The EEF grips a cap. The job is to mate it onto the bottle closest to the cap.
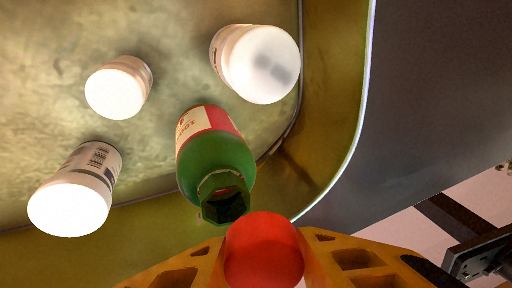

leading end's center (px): [261, 239]
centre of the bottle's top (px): [226, 206]
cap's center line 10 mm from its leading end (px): [263, 261]
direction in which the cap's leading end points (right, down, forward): [-0.06, -0.39, 0.92]
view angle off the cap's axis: 44°
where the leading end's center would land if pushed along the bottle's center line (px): [249, 210]
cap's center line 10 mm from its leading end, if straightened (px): [269, 261]
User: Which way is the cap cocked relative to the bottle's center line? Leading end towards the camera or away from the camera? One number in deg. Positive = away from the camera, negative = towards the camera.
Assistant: 6
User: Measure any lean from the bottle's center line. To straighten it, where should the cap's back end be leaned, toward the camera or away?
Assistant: It should be leaned away from the camera.
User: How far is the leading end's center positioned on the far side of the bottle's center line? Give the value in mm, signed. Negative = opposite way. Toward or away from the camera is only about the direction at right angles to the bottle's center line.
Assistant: 7
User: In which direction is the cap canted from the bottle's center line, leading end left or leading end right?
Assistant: right
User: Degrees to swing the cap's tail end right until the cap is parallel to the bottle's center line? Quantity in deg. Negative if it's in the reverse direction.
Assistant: 12
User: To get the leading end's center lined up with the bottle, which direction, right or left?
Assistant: left
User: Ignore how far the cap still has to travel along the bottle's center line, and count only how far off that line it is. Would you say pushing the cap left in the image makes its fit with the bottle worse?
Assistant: No
